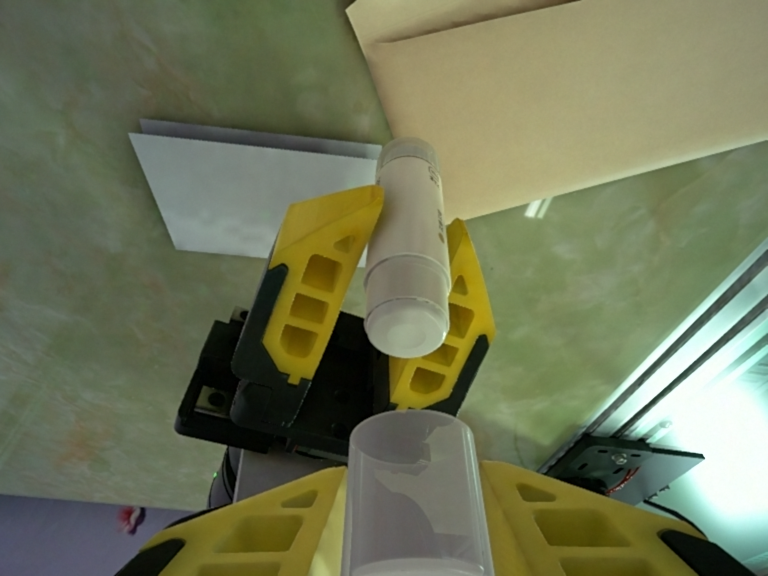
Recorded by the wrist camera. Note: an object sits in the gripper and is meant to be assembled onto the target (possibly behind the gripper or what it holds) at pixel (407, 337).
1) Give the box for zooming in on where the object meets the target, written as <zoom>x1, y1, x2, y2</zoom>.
<zoom>160, 166, 570, 576</zoom>
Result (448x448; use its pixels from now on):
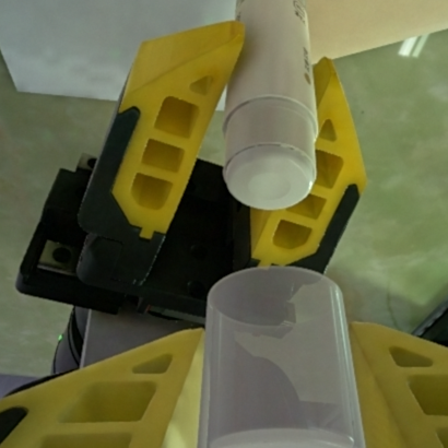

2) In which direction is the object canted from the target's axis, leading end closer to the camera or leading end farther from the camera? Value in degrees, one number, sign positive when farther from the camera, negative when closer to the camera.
-1.1

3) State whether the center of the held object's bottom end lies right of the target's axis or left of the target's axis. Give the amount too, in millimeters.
0 mm

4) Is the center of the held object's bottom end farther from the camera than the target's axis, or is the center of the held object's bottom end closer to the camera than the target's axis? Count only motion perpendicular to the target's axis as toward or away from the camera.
closer

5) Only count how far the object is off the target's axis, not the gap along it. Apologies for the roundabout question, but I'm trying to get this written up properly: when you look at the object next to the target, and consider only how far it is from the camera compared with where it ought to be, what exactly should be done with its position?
Move it farther from the camera

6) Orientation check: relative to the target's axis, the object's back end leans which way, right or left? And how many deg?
right, 1.0°

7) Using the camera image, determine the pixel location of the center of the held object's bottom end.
[274, 299]

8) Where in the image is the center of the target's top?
[270, 186]

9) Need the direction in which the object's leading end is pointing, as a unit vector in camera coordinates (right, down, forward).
[0.01, -0.71, 0.71]

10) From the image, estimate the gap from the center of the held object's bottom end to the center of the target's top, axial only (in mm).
29 mm

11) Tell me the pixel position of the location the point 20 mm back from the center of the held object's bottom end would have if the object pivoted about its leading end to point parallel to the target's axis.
[277, 416]

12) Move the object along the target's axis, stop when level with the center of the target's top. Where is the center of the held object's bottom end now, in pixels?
[272, 182]
